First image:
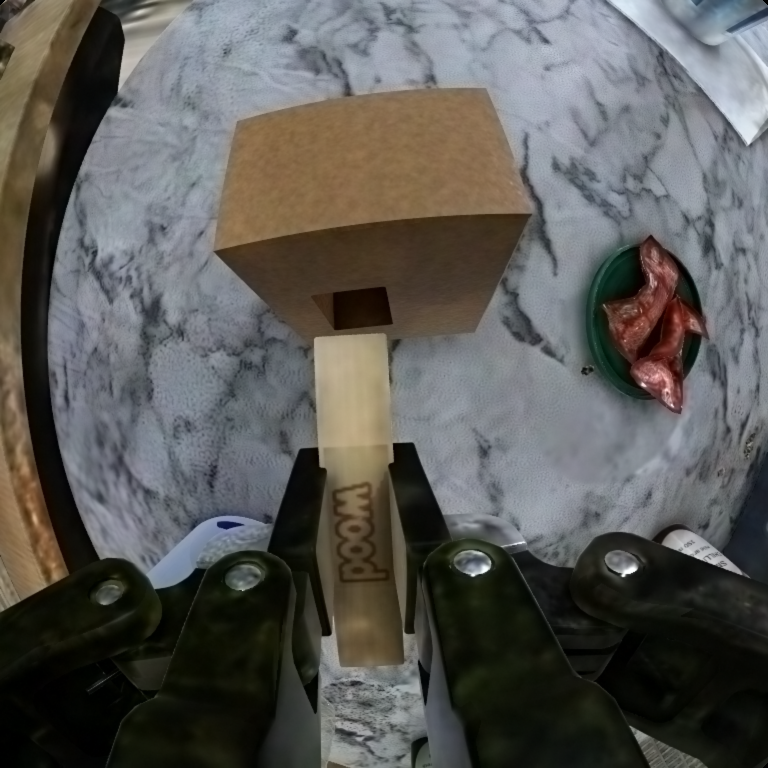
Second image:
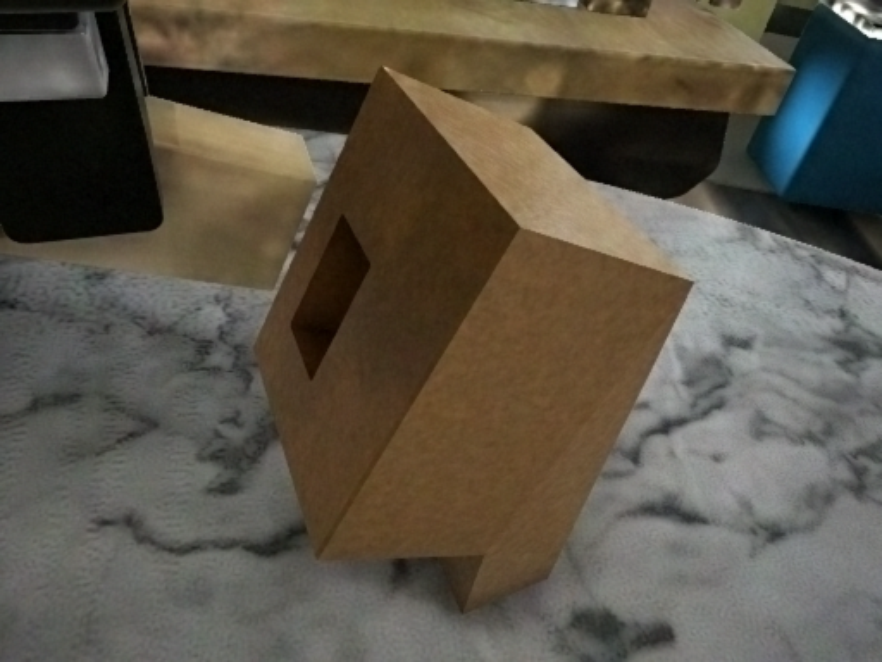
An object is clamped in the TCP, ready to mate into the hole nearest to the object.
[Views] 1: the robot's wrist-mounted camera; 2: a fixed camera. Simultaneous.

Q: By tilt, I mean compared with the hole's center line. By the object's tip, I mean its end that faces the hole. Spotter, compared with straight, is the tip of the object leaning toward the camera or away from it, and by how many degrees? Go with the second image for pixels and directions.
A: Toward the camera, 3°
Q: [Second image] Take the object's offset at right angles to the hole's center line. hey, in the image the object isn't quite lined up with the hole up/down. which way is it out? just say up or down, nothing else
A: up
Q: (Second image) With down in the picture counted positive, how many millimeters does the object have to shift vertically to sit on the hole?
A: 14 mm
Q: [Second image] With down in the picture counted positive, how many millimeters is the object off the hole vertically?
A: -14 mm
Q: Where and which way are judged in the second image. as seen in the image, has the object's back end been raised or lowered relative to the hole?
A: it's been lowered.
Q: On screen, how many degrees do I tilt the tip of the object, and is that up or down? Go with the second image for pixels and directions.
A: 3°, down
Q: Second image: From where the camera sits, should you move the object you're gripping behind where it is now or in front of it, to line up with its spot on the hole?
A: Behind
